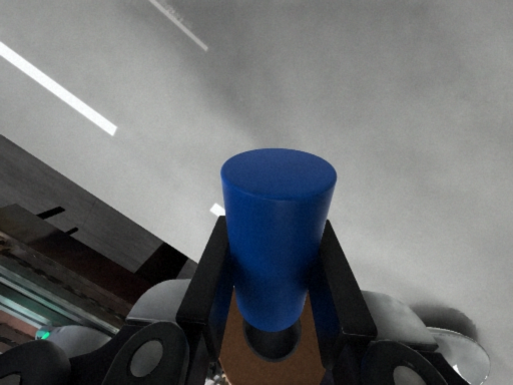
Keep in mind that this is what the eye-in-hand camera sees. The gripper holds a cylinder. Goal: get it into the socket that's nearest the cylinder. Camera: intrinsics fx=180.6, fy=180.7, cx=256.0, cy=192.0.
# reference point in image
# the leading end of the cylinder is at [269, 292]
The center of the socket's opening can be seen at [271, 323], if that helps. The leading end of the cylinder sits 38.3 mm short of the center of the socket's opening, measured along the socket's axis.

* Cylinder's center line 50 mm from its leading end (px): [275, 198]
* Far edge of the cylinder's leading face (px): [273, 264]
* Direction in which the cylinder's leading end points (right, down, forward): [0.01, 0.84, 0.53]
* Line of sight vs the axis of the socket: 19°
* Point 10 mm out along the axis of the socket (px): [272, 316]
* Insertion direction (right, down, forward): [-0.01, 0.81, 0.58]
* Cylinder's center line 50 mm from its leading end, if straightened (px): [278, 205]
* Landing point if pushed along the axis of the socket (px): [266, 325]
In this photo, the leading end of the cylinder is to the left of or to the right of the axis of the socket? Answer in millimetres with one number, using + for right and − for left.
-2.9
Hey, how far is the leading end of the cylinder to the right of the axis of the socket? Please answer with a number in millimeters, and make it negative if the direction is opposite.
-2.9
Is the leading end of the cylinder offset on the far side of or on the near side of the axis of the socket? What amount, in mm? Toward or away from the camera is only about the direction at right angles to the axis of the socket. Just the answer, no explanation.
Near side, 1.8 mm
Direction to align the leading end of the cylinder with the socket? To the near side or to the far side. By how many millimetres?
Far side, 1.8 mm
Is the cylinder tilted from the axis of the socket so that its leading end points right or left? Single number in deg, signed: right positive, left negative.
+1
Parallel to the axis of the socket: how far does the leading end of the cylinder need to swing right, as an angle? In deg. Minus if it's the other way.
-1
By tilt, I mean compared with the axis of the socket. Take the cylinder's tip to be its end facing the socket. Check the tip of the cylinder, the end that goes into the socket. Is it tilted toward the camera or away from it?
Toward the camera
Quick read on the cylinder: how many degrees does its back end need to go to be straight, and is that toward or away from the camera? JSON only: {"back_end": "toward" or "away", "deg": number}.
{"back_end": "toward", "deg": 3}
